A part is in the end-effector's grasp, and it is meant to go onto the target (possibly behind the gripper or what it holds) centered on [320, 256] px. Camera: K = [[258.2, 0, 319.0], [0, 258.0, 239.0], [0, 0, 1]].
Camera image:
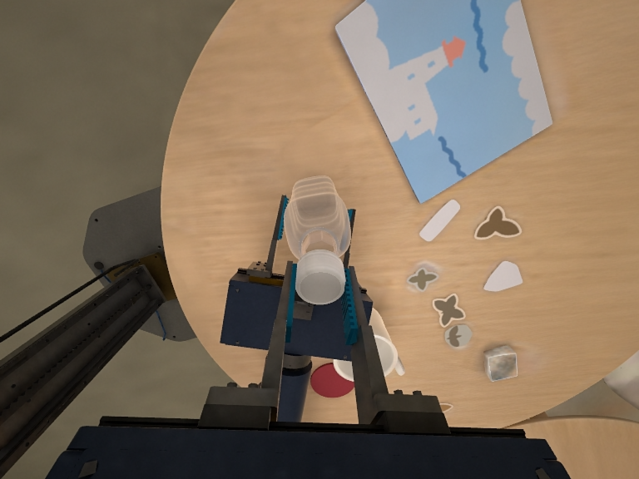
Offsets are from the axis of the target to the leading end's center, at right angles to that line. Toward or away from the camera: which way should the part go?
Toward the camera
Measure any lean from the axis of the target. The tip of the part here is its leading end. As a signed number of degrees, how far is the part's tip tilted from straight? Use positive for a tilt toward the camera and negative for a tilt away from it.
+11°
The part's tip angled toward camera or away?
toward
